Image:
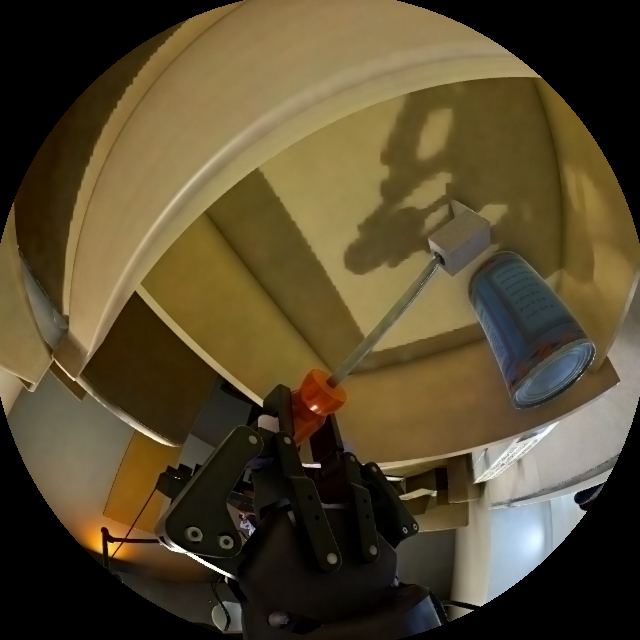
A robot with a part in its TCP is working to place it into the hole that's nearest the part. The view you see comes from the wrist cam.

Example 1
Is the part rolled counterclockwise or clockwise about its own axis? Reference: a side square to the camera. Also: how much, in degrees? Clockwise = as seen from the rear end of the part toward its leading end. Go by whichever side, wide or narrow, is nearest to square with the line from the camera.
Unclear from this view: somewhere between 15 deg counterclockwise and 62 deg counterclockwise. I'd look again from closer, or from another side.

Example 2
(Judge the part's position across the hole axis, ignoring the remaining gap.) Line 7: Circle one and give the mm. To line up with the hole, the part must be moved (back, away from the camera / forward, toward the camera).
Back, away from the camera, 4 mm

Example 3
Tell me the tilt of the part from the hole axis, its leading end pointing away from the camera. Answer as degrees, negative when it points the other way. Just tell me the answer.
1

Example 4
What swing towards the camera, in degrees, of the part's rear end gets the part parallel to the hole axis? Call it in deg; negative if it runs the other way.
-1

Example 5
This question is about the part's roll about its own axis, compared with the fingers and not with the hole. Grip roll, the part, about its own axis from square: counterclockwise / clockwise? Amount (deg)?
Can't tell exactly from this view: somewhere between 45 deg clockwise and 2 deg counterclockwise. I'd look again from closer, or from another side.

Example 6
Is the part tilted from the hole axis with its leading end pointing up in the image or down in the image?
up

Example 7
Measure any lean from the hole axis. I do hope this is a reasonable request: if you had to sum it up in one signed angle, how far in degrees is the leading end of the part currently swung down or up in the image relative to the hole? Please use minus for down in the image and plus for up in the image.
+14°

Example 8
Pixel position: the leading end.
[439, 257]

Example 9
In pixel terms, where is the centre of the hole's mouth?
[439, 258]

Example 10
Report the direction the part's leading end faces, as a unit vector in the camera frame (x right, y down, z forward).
[0.64, -0.75, -0.17]

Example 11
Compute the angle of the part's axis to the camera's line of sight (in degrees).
68

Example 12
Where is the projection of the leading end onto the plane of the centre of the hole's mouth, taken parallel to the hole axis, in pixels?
[441, 256]

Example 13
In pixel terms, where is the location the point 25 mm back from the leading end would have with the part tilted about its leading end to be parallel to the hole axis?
[407, 281]
